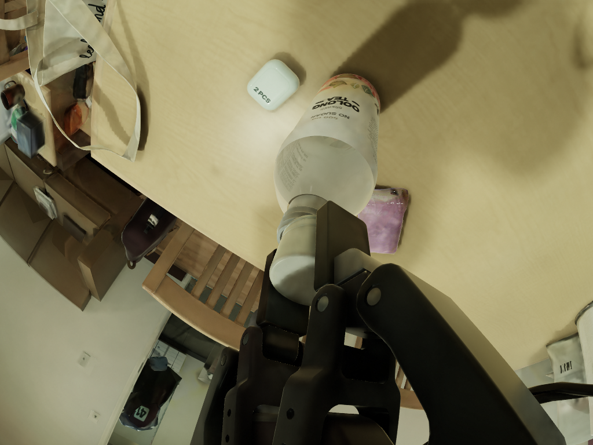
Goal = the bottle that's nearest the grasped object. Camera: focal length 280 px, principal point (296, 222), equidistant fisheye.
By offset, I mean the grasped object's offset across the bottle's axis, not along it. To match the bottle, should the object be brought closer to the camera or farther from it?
Farther
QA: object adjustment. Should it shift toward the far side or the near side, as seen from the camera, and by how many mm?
Far side, 8.6 mm
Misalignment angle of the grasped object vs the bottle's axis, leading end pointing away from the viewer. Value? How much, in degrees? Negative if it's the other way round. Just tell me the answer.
6
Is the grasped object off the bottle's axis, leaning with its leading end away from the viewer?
yes
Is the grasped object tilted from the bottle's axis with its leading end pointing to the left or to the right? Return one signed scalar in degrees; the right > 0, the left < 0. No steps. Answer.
-1
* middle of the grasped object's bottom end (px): (317, 243)
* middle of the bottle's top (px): (301, 242)
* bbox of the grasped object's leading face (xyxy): [282, 214, 354, 268]
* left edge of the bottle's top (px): (276, 234)
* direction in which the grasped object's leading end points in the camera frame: [0.23, -0.60, 0.76]
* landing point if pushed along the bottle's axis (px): (320, 235)
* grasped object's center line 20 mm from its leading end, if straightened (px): (306, 280)
